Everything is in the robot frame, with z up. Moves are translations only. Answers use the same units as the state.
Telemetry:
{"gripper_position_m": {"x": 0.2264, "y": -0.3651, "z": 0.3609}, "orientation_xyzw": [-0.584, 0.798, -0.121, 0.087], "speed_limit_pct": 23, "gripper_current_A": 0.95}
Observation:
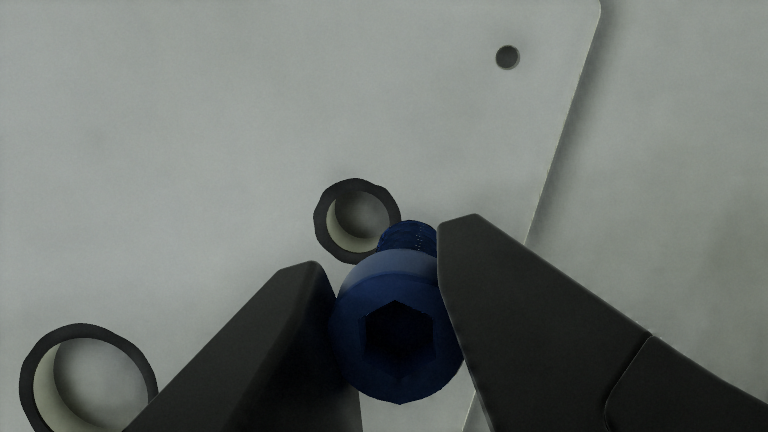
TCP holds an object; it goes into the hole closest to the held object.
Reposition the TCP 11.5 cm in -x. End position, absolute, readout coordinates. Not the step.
{"x": 0.1114, "y": -0.3651, "z": 0.3609}
